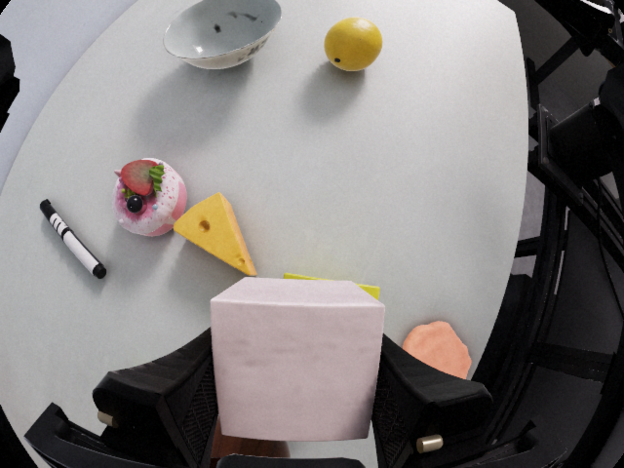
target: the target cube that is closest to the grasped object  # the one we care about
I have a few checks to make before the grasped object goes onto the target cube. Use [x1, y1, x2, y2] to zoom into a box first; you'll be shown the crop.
[130, 158, 440, 468]
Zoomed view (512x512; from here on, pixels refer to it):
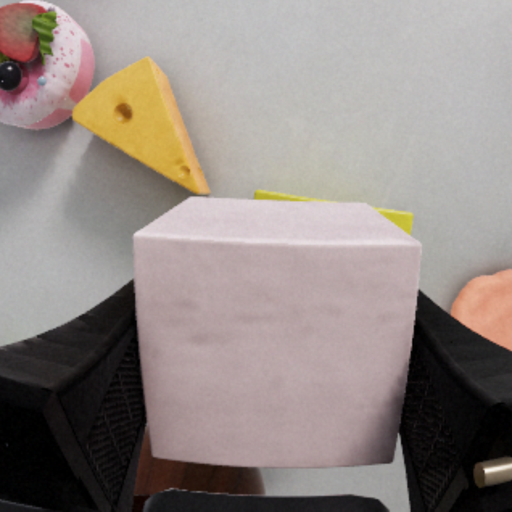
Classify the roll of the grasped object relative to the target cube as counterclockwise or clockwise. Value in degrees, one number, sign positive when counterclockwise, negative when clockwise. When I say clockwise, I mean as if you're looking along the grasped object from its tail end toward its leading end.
7
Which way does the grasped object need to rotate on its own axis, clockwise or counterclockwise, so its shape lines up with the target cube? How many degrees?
Clockwise, 7 degrees
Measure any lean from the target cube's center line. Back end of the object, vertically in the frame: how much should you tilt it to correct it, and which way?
8°, up
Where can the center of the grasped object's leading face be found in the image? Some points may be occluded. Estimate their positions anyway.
[275, 285]
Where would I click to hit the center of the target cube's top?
[323, 281]
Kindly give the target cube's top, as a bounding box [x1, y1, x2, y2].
[230, 188, 415, 363]
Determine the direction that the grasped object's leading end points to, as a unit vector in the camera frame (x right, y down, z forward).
[-0.05, 0.03, 1.00]
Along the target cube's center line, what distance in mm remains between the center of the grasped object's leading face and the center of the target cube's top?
Unclear when looking along the axis: roughly 0 to 16 mm. A side view would settle it.
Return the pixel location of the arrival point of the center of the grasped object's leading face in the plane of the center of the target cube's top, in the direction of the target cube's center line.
[275, 280]
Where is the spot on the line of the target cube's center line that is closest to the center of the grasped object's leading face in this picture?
[326, 286]
